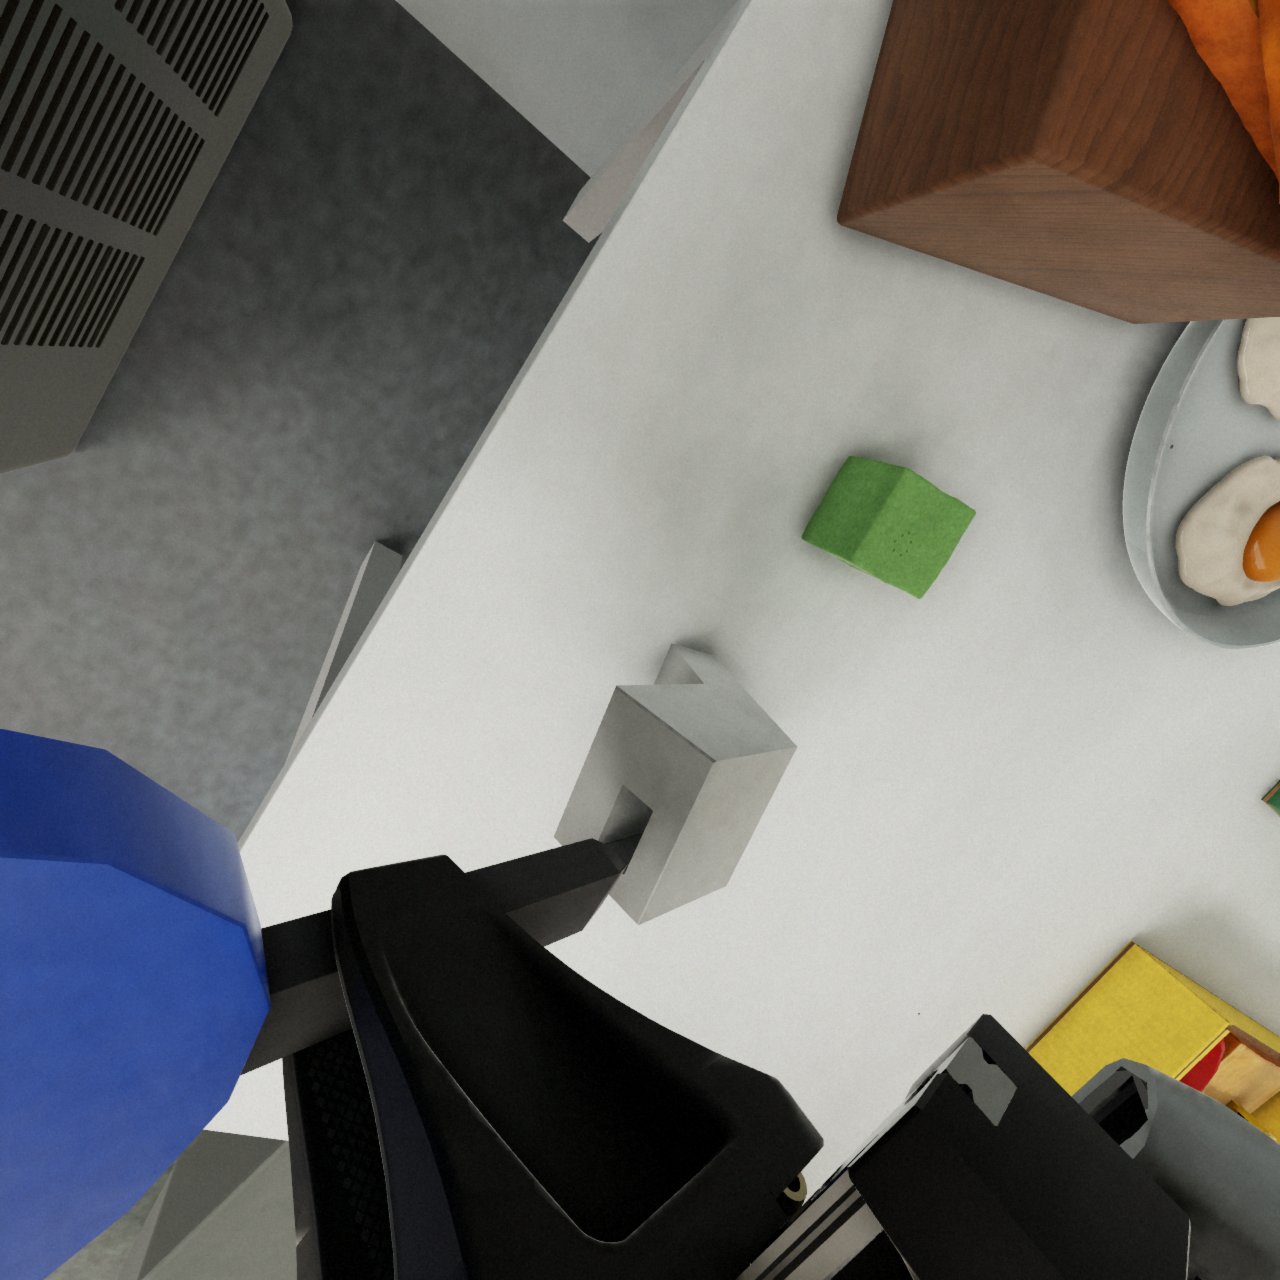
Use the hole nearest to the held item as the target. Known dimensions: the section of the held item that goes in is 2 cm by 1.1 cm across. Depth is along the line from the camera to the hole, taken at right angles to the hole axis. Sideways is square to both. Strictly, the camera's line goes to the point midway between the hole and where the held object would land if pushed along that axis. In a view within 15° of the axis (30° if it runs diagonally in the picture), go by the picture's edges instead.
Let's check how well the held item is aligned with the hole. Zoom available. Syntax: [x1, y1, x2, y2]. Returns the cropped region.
[450, 680, 760, 990]
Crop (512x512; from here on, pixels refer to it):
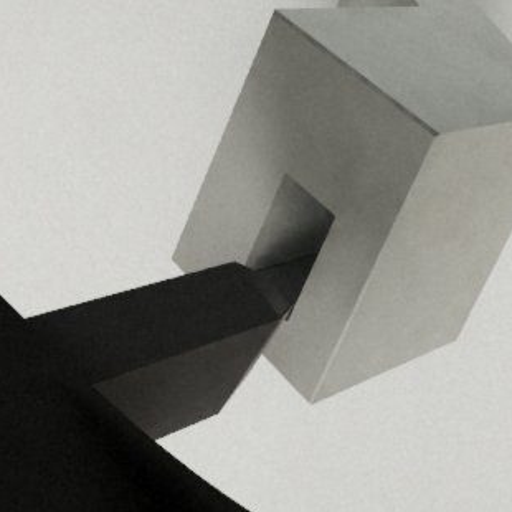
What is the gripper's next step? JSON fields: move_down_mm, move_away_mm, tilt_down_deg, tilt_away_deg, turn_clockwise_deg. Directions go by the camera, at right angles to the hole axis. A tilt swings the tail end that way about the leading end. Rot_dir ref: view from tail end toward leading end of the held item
{"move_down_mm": -10.1, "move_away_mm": 4.2, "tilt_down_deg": 0, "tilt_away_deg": 1, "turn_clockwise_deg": -8}
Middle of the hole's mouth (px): [286, 247]
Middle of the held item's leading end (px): [262, 324]
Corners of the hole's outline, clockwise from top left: [285, 171], [335, 216], [287, 322], [240, 275]
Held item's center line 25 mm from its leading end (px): [137, 368]
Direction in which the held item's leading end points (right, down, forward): [0.63, 0.04, 0.78]
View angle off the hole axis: 43°
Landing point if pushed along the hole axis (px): [322, 304]
